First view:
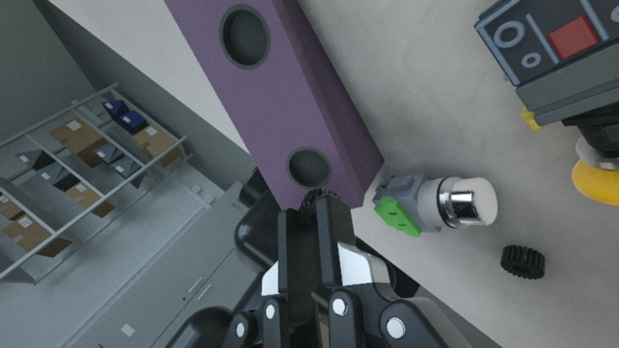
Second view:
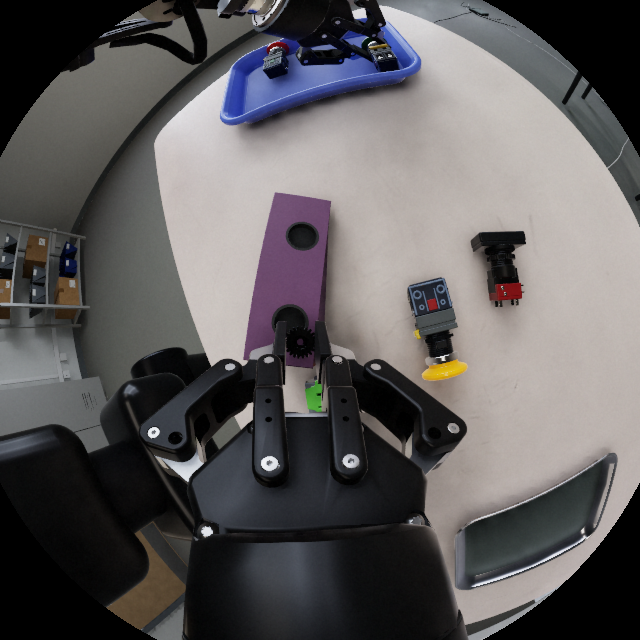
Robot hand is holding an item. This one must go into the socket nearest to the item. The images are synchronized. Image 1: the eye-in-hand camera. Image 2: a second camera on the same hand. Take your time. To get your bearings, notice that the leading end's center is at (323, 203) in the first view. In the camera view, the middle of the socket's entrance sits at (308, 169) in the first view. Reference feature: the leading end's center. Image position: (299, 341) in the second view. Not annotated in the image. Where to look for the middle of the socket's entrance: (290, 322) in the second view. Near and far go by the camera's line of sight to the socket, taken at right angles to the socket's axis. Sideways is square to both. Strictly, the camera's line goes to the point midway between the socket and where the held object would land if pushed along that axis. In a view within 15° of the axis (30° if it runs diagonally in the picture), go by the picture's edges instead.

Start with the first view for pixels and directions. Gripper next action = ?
Swing the item's tail end 4 degrees to the left and 6 degrees toward the viewer, pivoting on its leading end. Move the item 17 mm to the left and 4 mm toward the viewer. Then push it straight in.
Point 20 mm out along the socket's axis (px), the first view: (297, 185)
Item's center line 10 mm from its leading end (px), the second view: (300, 342)
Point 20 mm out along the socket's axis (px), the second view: (291, 318)
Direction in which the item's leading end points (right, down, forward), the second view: [-0.12, 0.05, 0.99]
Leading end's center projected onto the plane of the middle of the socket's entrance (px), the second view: (297, 343)
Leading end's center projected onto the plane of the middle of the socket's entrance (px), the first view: (330, 187)
